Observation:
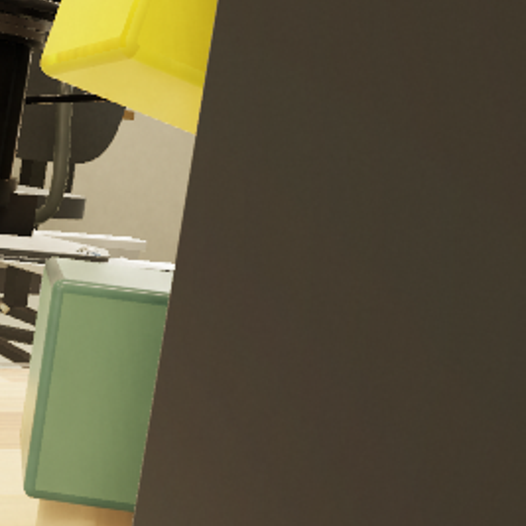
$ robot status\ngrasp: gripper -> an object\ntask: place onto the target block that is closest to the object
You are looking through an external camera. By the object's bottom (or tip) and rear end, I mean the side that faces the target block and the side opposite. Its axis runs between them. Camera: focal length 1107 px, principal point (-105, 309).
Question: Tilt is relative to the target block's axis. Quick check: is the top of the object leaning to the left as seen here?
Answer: No.

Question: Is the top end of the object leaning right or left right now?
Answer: Right

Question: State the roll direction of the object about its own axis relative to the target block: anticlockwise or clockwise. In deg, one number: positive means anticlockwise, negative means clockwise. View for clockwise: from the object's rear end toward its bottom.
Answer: 19

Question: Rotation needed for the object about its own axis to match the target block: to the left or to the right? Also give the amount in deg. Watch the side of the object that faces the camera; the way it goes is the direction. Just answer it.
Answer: Left, 19°

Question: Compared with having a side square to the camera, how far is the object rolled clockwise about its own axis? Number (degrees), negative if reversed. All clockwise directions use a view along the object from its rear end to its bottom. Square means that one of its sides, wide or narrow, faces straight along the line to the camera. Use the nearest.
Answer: -31

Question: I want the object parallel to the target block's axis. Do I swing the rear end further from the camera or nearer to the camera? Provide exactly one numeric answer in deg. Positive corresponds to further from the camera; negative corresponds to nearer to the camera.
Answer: -10

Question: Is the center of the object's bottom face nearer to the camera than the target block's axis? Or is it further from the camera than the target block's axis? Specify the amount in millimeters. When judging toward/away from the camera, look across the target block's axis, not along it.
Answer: Unclear from this view: somewhere between 7.0 mm nearer and 3.0 mm further. I'd look again from closer, or from another side.

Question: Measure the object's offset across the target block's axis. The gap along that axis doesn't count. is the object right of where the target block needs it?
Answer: yes

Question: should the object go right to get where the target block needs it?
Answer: no
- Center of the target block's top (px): (154, 279)
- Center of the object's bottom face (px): (271, 144)
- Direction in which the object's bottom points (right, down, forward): [-0.32, 0.95, 0.04]
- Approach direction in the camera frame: [-0.12, 0.98, 0.17]
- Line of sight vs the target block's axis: 84°
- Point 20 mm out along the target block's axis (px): (177, 134)
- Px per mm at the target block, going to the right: 7.4
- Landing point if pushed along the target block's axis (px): (245, 293)
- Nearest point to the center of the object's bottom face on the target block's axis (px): (177, 133)
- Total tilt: 14°
